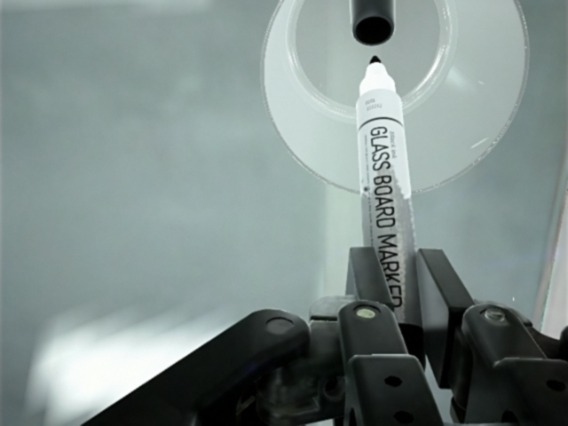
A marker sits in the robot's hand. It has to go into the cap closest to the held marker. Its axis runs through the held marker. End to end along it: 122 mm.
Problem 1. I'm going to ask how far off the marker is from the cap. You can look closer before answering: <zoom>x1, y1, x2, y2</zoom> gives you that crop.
<zoom>320, 0, 450, 130</zoom>
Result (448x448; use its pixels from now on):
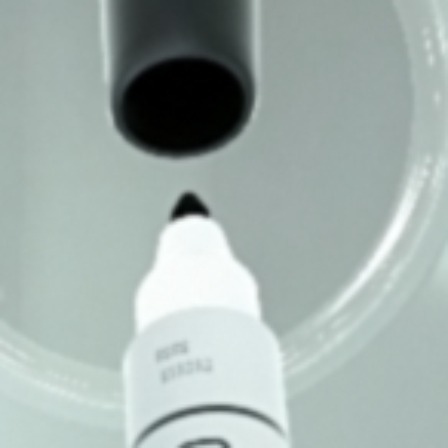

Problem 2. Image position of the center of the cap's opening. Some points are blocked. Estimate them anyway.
(182, 105)

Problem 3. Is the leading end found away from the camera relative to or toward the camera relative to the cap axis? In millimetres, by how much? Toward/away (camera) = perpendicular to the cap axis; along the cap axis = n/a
away, 4.1 mm

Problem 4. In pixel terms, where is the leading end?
(188, 196)

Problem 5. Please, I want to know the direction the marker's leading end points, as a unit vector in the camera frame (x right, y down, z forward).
[0.03, -0.84, 0.55]

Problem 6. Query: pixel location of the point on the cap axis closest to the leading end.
(184, 167)

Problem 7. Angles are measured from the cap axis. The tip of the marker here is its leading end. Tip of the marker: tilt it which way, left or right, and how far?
2° to the right

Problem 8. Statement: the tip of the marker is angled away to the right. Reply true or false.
false

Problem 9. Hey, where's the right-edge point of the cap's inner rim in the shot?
(245, 100)

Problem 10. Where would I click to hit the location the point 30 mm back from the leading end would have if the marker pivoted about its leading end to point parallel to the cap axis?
(195, 413)

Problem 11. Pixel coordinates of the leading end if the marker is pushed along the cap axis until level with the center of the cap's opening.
(186, 134)

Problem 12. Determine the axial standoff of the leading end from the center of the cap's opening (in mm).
9.4 mm

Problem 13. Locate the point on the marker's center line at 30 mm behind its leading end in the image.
(204, 404)

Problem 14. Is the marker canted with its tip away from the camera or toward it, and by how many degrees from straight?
Tip away from the camera, 2°

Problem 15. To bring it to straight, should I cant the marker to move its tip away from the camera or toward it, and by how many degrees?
Tip toward the camera, 2°
